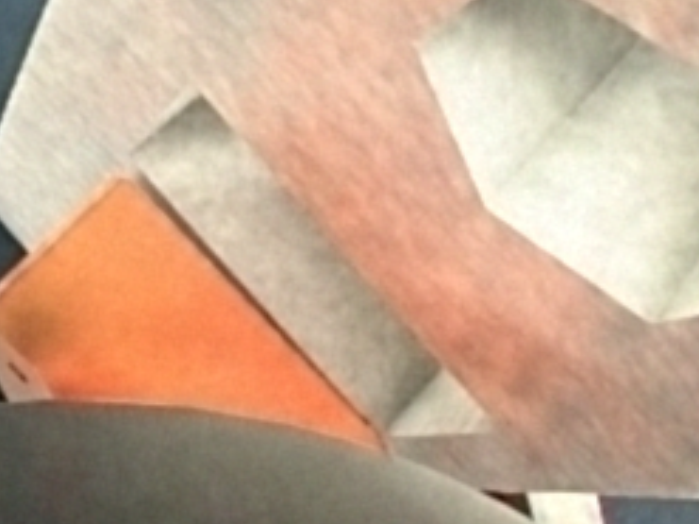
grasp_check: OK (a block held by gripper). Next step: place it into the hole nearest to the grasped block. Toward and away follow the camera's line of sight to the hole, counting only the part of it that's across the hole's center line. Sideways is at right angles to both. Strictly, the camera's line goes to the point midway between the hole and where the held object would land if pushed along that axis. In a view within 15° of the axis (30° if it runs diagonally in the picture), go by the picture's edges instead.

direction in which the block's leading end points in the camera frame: [0.72, -0.69, 0.12]
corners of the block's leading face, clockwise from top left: [115, 171], [129, 168], [429, 482], [362, 429]
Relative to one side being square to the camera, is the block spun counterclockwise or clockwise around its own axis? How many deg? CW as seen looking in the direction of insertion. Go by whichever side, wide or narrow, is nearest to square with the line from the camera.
11° clockwise
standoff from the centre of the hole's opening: 6 mm
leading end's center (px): [261, 316]
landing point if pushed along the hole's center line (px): [290, 288]
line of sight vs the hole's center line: 71°
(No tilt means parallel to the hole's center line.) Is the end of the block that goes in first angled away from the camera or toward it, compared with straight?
toward
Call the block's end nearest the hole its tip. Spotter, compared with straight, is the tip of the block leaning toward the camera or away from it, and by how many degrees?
Toward the camera, 14°
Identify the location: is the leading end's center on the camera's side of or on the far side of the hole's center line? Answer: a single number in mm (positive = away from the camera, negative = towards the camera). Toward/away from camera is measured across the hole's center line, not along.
+5
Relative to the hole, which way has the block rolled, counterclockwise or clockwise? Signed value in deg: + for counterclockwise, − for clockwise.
-3
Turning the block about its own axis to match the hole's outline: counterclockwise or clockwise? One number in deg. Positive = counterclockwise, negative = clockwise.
+3
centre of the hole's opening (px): [298, 282]
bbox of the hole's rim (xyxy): [127, 81, 502, 436]
